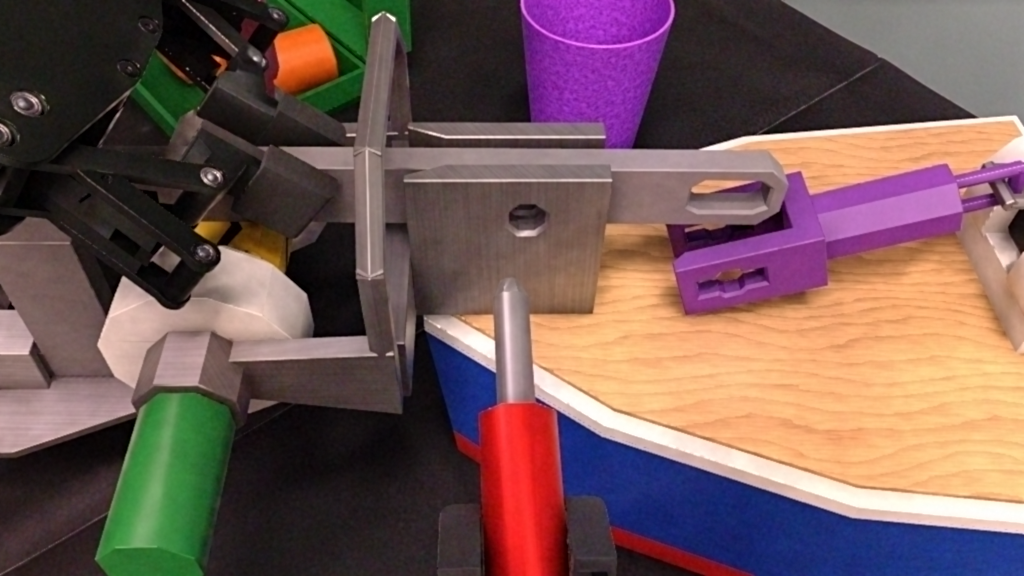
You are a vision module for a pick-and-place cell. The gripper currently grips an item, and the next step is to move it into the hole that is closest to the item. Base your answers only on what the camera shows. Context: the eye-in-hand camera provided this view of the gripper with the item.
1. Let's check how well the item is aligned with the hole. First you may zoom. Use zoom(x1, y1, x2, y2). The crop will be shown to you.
zoom(380, 110, 640, 370)
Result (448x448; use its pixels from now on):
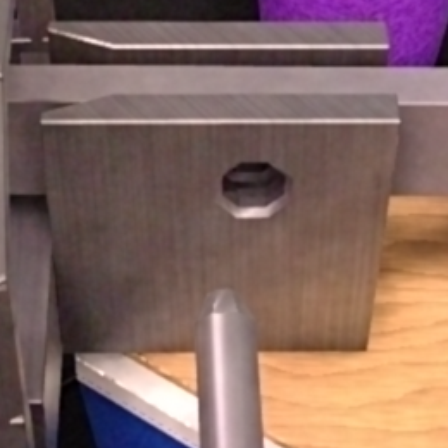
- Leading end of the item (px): (223, 295)
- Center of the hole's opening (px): (254, 189)
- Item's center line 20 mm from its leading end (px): (230, 430)
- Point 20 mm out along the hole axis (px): (258, 294)
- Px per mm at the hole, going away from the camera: 4.9
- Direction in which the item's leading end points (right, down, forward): [-0.05, -0.86, 0.51]
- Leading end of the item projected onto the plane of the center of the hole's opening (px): (220, 175)
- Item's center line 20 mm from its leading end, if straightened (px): (225, 416)
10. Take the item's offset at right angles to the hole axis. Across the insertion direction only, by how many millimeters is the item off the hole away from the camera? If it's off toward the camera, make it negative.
-3.1 mm
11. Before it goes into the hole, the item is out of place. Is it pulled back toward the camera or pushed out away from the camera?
Pulled back
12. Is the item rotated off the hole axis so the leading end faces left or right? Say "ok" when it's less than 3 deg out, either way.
ok
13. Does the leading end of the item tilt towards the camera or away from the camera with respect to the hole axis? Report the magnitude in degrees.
Towards, 10 deg
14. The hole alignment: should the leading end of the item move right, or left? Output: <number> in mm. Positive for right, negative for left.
4.8
